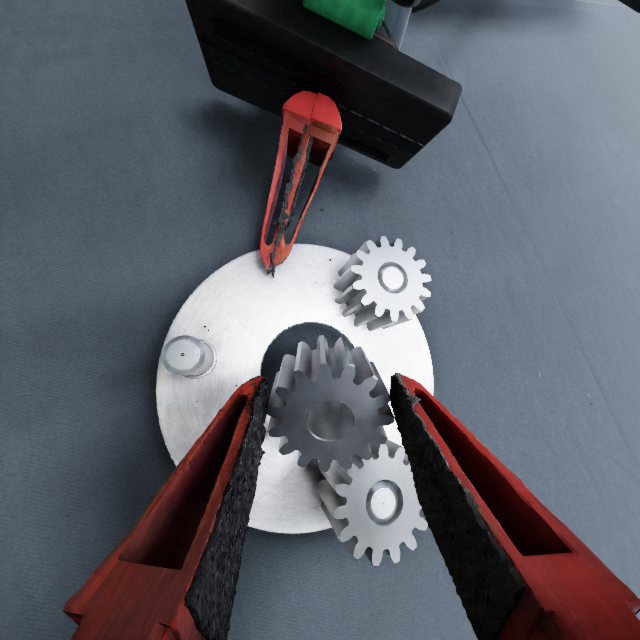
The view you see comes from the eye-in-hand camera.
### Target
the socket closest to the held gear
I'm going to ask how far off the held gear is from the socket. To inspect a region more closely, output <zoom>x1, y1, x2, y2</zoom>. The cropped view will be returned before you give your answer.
<zoom>190, 250, 420, 480</zoom>
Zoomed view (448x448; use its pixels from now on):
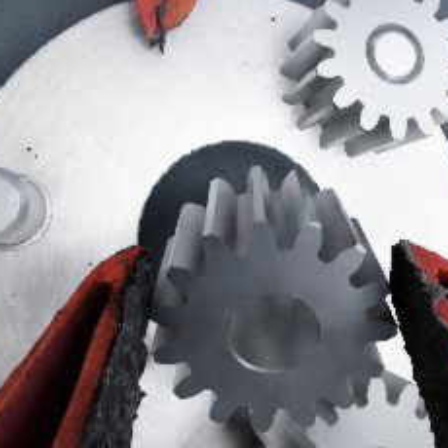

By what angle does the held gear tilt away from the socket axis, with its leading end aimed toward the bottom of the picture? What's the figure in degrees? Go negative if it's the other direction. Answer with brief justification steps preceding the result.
Leading end at (265, 258)
20 mm back along its center line: (271, 314)
If it were straight, that would be at (297, 261)
The difference has a component of 54.3 px toward the bottom of the picture
At about 5.82 px/mm, that's 54.3 / 5.82 = 9.3 mm
Its rear end leans asin(9.3 / 20) = 28° that way, so its leading end points toward the top of the picture
=> -28

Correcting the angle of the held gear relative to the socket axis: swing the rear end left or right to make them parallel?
right

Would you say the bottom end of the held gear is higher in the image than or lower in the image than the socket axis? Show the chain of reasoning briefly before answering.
Leading end at (265, 258), socket at (240, 239)
Gap along the axis ≈ 19.3 mm
Pushed straight in, it lands at (244, 255)
Its miss has a component of 16.2 px toward the bottom of the picture
Scale that way ≈ 4.06 px/mm
Offset = 16.2 / 4.06 = 4.0 mm
=> lower
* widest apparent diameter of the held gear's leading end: 196 px
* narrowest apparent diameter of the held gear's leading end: 174 px
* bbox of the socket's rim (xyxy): [137, 141, 333, 346]
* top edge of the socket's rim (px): (240, 140)
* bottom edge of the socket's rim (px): (239, 346)
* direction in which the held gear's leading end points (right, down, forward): [-0.03, -0.28, 0.96]
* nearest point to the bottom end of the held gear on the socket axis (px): (260, 239)
